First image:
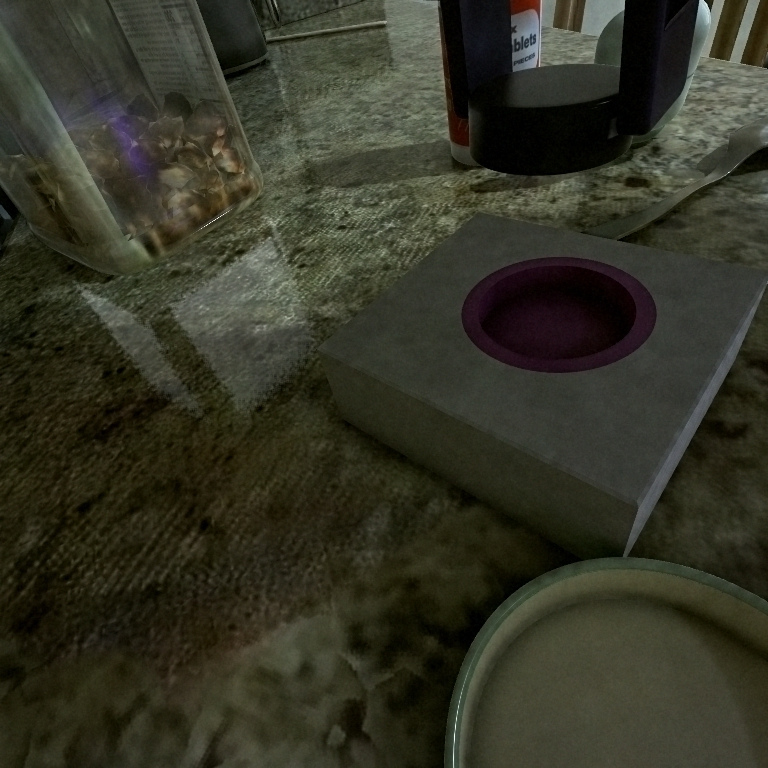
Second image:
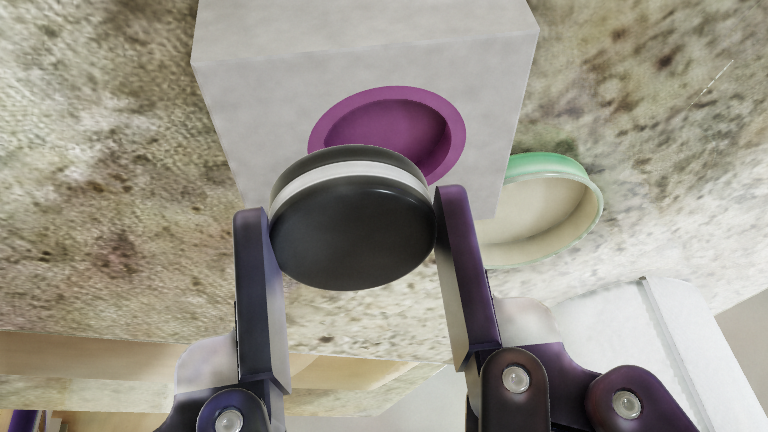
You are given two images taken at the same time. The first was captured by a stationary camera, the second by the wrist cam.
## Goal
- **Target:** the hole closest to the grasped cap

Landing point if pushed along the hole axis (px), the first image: (542, 261)
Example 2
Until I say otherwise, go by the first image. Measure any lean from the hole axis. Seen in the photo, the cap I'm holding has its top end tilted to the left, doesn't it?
No
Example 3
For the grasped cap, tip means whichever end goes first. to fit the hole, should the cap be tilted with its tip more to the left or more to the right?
right
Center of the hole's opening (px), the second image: (387, 148)
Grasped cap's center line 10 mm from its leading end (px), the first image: (550, 103)
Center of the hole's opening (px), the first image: (553, 307)
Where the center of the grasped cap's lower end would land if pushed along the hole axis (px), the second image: (339, 108)
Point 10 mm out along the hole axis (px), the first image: (555, 277)
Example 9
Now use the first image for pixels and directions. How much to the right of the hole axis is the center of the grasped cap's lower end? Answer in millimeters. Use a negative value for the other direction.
-3.9
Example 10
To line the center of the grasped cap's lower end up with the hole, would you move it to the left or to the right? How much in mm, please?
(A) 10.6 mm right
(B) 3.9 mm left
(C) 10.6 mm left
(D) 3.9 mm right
D
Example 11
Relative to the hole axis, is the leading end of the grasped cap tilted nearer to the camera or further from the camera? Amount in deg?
3° nearer
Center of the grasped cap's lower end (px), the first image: (547, 146)
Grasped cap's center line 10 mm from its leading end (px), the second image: (353, 233)
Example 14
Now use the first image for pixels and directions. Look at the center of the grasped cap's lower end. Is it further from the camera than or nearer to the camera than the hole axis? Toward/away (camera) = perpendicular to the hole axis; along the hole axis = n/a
Further
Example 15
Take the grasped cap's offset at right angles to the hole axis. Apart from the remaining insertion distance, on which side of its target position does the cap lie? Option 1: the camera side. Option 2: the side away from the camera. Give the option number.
2
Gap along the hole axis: 34.9 mm
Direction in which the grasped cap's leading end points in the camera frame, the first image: [0.14, 0.72, 0.68]
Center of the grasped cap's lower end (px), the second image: (349, 202)
